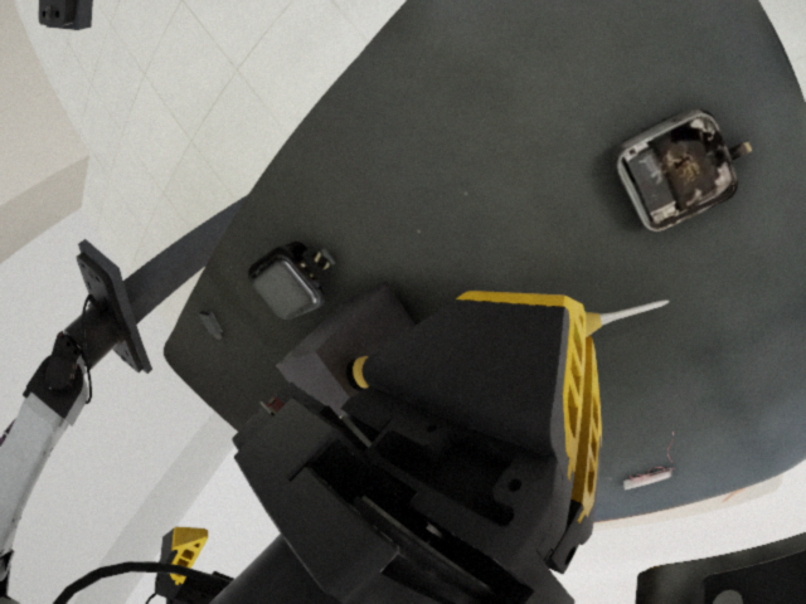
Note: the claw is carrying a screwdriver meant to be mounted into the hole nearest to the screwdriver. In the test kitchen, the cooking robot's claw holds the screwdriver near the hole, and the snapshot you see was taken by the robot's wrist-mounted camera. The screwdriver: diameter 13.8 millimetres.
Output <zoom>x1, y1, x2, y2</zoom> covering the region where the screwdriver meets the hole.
<zoom>290, 320, 420, 450</zoom>
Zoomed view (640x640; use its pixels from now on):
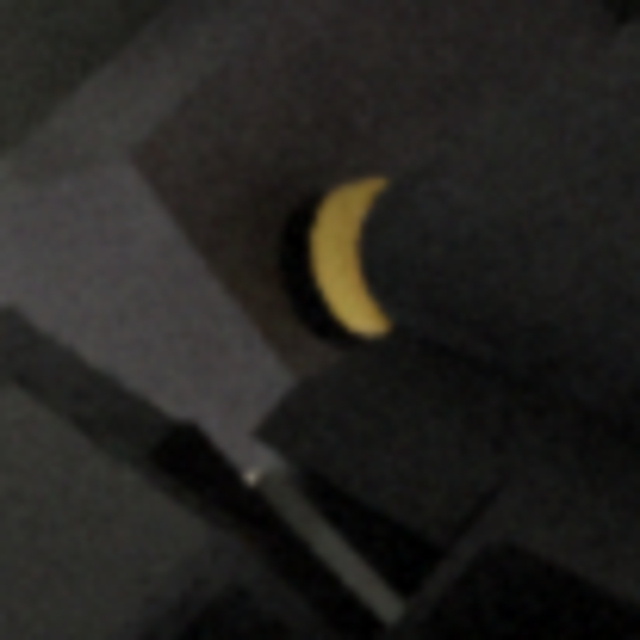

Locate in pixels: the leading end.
x=354, y=260

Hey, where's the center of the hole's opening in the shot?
x=342, y=269

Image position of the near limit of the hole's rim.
x=282, y=284

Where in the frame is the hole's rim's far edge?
x=399, y=255

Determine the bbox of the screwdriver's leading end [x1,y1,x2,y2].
[304, 186, 401, 335]

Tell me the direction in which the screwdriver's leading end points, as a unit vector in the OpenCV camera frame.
[-0.83, 0.25, 0.49]

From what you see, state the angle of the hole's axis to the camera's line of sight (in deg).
43

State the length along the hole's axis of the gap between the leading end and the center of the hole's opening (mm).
5

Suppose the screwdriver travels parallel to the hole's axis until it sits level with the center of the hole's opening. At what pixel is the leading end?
x=320, y=269

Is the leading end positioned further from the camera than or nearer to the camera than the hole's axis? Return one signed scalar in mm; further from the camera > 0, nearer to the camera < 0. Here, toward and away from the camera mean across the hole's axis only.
-3

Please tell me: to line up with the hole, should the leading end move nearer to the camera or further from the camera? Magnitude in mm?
3 mm further

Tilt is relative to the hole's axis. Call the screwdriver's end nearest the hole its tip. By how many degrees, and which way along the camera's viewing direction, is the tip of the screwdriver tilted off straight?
9° toward the camera

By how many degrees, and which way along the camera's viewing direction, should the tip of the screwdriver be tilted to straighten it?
9° away from the camera

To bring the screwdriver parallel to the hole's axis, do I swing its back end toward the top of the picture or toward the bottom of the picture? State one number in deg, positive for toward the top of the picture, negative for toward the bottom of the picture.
3

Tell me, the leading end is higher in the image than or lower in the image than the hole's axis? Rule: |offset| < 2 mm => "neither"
neither
